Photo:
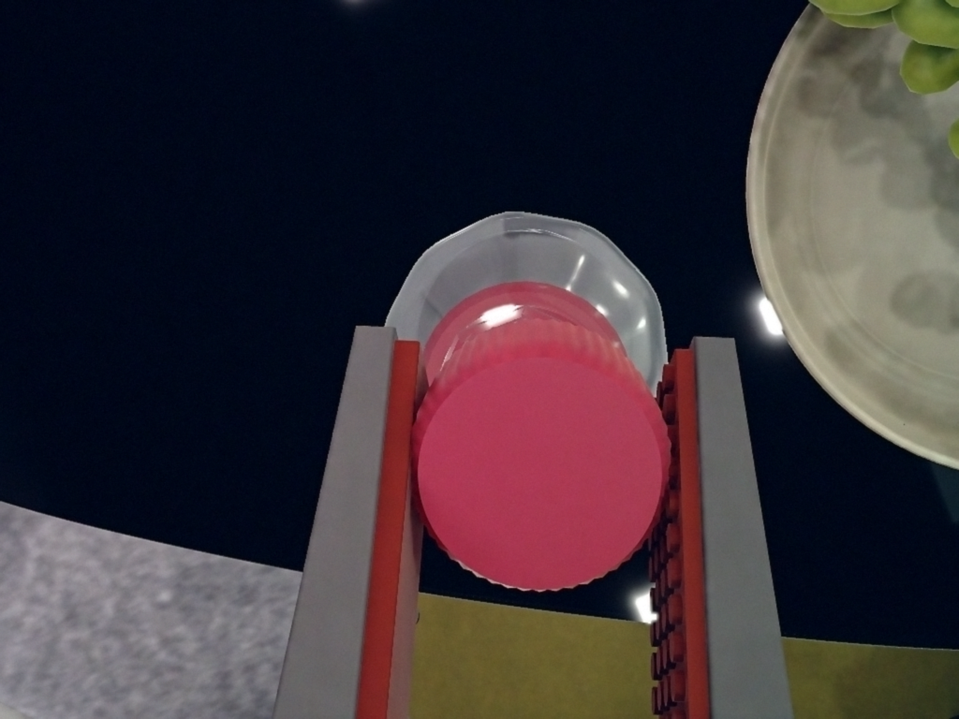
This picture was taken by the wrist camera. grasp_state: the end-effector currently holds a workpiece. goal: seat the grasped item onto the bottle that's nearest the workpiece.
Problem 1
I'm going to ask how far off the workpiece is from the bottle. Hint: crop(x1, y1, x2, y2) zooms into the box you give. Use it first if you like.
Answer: crop(380, 230, 800, 650)
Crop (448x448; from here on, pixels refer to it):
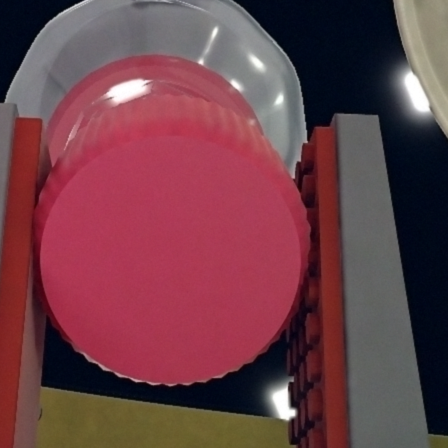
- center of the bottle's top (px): (153, 184)
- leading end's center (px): (168, 219)
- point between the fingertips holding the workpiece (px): (170, 173)
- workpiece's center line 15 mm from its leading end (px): (169, 260)
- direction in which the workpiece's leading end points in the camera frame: [0.06, -0.20, 0.98]
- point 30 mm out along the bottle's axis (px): (152, 223)
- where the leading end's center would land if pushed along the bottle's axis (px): (168, 215)

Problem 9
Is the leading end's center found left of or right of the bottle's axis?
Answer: right

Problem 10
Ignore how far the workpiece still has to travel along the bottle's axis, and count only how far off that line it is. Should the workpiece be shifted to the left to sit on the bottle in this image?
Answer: Yes

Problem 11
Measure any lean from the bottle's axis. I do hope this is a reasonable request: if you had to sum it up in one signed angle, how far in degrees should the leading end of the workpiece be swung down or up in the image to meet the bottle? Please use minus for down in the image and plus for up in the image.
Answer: -7°

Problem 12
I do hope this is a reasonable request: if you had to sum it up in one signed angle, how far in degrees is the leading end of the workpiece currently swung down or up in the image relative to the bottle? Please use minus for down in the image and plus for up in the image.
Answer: +7°

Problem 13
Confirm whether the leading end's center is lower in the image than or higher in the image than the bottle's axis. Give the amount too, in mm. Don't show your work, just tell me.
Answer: lower, 3.8 mm

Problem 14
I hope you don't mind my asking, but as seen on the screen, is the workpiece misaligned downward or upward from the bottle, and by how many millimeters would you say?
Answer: Downward, 3.8 mm
